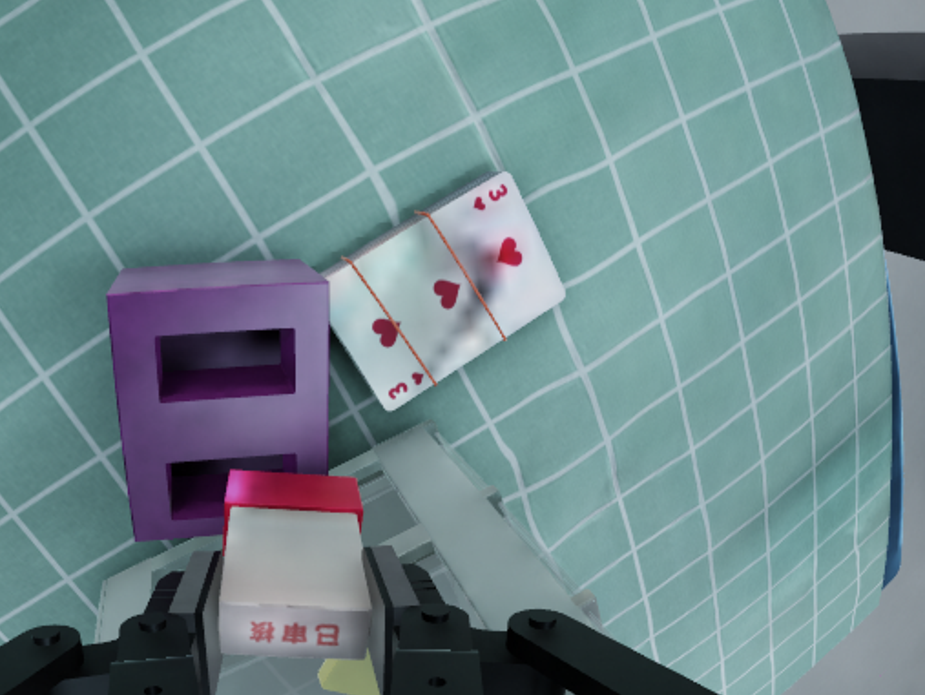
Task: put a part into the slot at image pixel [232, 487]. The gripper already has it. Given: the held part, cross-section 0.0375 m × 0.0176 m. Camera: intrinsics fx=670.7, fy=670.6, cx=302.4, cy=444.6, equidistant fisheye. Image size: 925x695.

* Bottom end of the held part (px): (291, 499)
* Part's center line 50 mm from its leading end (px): (293, 596)
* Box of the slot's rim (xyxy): [165, 453, 297, 520]
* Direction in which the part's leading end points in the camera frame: [-0.03, -0.39, 0.92]
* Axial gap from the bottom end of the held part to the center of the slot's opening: 7.9 mm
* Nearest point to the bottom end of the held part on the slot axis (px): (235, 499)
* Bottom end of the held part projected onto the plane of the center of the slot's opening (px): (287, 487)
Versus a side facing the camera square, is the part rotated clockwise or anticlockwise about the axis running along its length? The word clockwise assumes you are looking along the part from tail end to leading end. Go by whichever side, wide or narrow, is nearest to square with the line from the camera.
Clockwise
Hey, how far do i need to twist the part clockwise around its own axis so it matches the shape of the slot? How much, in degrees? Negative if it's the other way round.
-5
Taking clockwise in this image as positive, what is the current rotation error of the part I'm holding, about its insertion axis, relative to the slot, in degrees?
+5°
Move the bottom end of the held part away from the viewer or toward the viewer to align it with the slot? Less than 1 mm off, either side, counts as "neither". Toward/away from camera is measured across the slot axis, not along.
Toward
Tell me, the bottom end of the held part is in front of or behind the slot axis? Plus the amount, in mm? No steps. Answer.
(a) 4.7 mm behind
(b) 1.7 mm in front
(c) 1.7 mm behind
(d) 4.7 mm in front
a
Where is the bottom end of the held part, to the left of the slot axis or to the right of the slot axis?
Right
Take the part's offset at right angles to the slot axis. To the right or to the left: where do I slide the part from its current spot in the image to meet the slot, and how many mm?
To the left, 16.2 mm
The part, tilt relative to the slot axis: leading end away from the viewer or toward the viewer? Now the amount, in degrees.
Away, 2 deg
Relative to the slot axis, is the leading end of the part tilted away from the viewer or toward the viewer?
Away
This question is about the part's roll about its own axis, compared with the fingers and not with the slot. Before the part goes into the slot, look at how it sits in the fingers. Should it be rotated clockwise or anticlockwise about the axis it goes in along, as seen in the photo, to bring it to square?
It should be rotated anticlockwise.
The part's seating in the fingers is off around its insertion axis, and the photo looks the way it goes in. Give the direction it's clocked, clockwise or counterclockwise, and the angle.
clockwise, 6°
